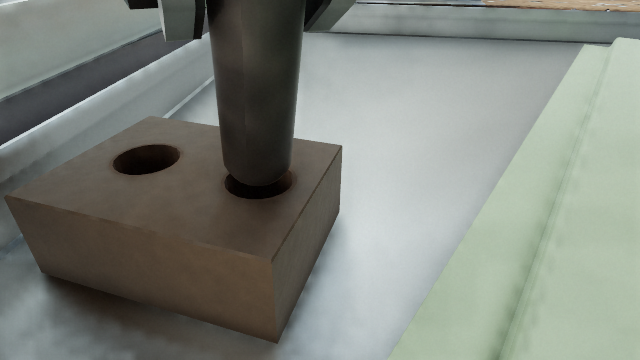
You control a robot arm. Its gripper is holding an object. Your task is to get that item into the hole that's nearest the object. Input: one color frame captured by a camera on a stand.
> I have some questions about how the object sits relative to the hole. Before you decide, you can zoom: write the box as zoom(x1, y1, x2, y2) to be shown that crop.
zoom(90, 0, 410, 320)
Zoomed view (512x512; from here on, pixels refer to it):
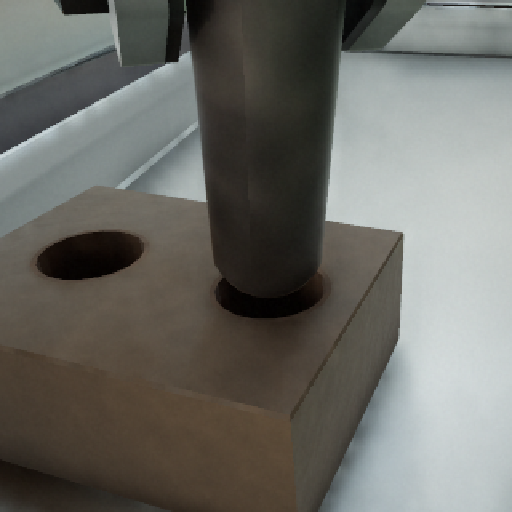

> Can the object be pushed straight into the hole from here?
No. Tilt the object's top 3 degrees left and 16 degrees away from the camera, pivoting on its bottom. Then slide it straight in.

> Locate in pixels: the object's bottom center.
(268, 264)

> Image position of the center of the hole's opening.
(271, 287)

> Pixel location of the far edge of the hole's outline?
(268, 260)

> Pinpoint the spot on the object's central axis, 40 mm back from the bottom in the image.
(267, 33)

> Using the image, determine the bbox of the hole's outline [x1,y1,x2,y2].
[215, 260, 326, 318]

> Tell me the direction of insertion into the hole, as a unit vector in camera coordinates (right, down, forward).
[-0.01, 0.85, 0.53]

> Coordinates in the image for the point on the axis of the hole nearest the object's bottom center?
(269, 264)

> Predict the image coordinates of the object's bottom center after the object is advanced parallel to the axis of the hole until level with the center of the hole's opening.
(270, 287)

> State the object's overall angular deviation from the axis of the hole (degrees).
16 degrees
